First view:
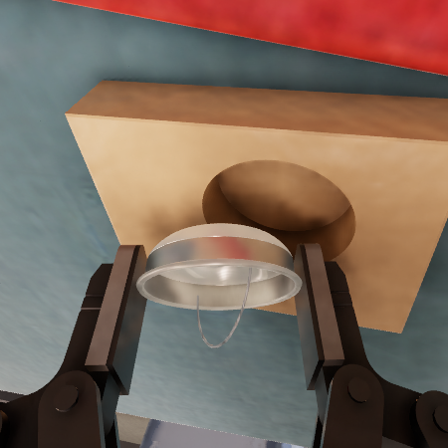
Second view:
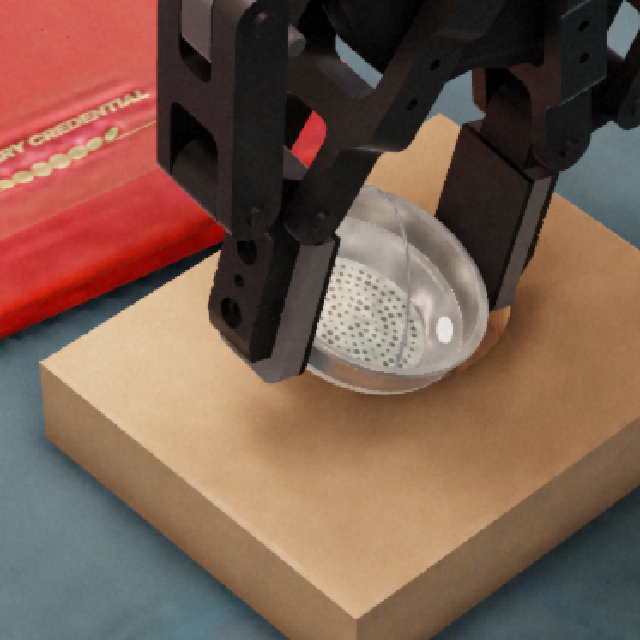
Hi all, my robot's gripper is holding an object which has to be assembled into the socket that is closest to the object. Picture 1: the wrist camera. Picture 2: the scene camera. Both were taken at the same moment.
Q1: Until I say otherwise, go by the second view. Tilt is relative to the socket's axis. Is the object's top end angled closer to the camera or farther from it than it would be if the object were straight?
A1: It's angled closer to the camera.
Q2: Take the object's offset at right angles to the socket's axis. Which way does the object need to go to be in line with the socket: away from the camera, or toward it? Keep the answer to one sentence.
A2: It needs to go away from the camera.
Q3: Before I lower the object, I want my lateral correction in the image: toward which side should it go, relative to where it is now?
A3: The right.
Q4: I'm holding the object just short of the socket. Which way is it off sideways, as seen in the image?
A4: Left.
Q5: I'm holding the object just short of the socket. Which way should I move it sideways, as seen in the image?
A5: Right.
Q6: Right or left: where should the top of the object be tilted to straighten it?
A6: left
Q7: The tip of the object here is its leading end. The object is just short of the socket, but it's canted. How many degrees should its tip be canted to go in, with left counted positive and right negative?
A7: -21°
